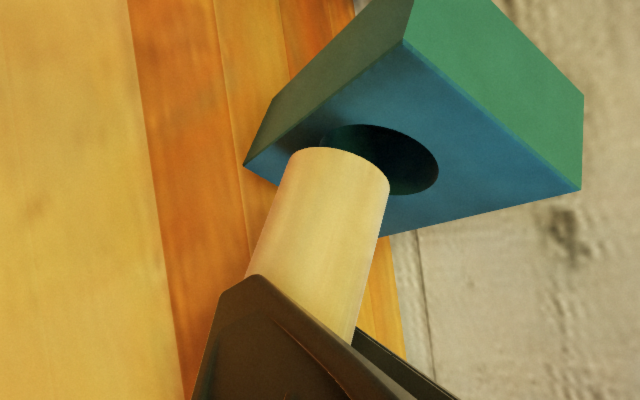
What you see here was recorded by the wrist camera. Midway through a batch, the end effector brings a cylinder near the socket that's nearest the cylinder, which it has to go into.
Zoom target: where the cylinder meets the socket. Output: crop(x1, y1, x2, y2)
crop(170, 0, 510, 340)
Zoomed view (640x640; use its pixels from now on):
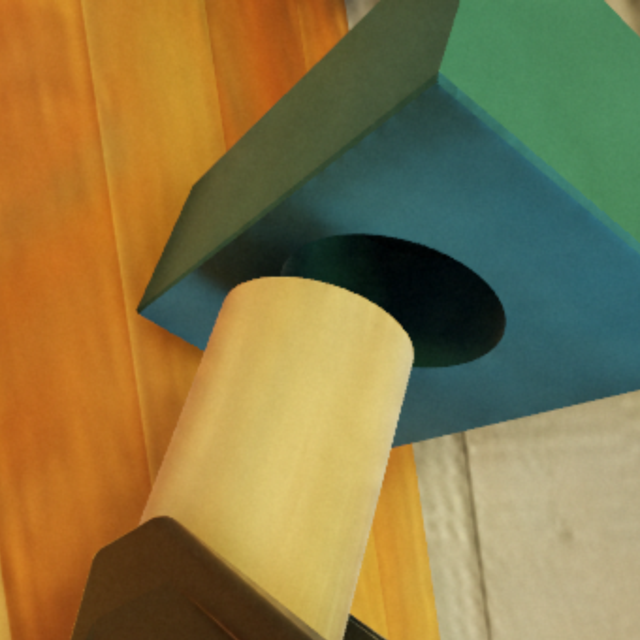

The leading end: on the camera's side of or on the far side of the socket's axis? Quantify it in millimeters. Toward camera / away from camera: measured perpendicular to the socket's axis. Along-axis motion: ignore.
far side, 2.3 mm

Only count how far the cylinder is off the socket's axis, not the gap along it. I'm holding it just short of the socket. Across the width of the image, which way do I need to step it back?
To the right.

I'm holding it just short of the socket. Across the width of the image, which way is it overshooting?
To the left.

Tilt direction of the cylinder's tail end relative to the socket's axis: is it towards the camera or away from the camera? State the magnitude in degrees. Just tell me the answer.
away, 1.1°

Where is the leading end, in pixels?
(317, 331)

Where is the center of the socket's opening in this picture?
(389, 308)

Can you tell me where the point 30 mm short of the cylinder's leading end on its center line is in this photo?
(256, 525)

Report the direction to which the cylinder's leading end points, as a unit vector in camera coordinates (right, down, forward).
[0.29, -0.87, 0.41]

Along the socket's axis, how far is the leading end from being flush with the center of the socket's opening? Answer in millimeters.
6.0 mm

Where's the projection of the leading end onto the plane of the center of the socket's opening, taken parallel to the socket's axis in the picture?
(328, 298)

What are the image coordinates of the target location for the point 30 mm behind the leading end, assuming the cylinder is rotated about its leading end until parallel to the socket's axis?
(254, 523)
